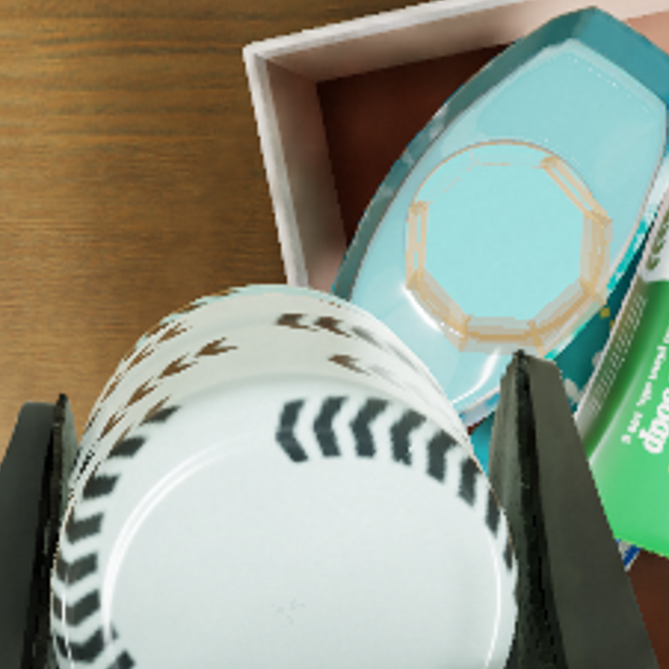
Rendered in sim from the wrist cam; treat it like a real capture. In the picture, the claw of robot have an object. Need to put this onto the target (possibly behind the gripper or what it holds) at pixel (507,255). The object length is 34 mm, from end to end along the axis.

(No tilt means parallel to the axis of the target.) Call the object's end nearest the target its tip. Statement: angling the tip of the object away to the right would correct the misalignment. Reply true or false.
true
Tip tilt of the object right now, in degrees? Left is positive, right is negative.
+12°
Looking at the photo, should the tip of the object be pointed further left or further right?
It should be pointed further right.
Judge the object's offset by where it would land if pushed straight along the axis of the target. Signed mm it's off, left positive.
22.5 mm
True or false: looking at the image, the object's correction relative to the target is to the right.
True
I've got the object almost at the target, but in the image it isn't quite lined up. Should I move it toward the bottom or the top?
top
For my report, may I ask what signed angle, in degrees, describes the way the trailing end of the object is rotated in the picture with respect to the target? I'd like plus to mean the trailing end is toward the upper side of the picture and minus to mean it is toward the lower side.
-3°
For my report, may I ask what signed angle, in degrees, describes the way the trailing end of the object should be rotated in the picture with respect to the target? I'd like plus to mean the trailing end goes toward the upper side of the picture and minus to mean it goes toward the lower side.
+3°
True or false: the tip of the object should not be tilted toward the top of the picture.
True
